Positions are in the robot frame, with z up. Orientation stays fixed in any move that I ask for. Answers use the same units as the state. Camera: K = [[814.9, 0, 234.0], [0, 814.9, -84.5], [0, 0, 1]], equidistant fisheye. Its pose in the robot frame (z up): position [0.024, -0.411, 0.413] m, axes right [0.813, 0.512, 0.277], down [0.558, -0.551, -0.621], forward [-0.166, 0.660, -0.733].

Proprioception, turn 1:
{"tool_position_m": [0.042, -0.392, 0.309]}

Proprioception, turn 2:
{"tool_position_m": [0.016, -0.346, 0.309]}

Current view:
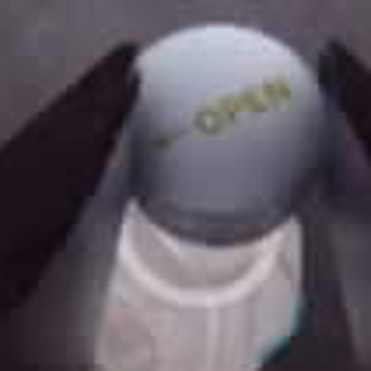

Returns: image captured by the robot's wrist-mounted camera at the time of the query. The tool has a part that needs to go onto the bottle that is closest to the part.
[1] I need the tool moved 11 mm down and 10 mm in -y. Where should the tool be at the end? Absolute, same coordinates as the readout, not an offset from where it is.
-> [0.016, -0.356, 0.298]
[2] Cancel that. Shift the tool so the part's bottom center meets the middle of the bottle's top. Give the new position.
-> [0.020, -0.346, 0.298]
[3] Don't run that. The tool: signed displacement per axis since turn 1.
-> [-0.026, 0.046, 0.000]
